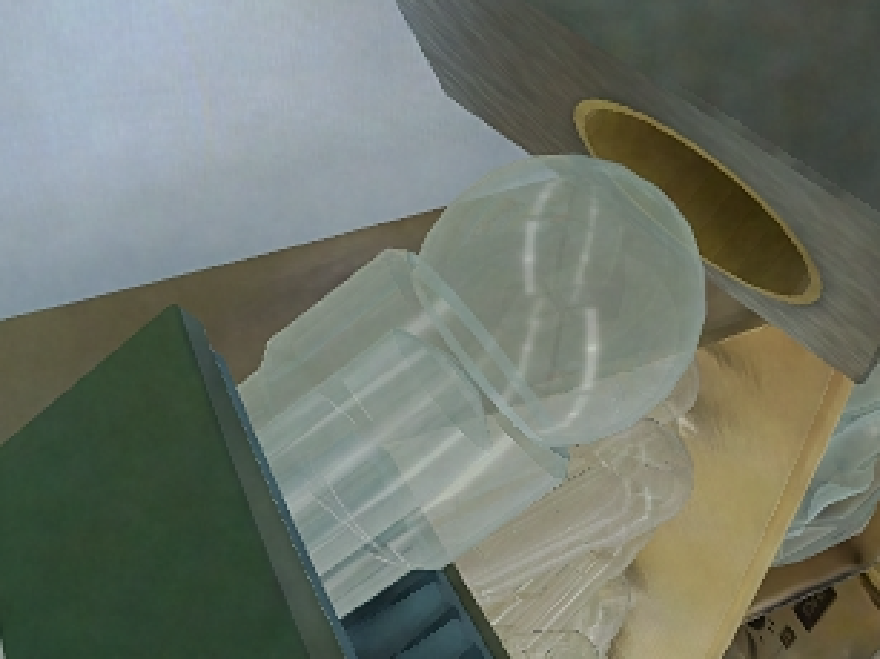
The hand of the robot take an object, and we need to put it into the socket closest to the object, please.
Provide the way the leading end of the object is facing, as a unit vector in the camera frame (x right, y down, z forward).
[0.79, -0.62, 0.02]
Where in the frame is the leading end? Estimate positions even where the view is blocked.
[673, 208]
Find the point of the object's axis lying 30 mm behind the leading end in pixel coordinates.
[379, 436]
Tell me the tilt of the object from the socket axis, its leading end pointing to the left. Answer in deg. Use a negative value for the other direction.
-12
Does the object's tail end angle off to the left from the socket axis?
yes
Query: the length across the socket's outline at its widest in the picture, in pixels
284 px
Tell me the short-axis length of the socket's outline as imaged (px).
81 px
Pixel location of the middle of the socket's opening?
[694, 206]
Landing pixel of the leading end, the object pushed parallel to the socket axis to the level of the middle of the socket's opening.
[690, 187]
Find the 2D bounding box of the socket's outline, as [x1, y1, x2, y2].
[583, 109, 810, 295]
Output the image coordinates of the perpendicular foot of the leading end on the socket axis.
[678, 226]
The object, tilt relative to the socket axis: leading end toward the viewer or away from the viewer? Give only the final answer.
toward
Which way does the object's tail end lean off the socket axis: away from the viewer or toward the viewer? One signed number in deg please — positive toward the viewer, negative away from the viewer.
-9
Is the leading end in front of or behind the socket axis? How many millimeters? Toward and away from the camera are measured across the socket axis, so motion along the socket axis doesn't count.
in front, 3 mm
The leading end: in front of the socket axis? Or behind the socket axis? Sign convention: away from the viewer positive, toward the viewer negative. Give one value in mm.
-3
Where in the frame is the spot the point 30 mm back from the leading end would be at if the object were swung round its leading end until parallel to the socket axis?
[427, 500]
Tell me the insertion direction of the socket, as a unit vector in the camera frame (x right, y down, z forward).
[0.65, -0.73, 0.21]
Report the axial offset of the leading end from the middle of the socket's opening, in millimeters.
2 mm
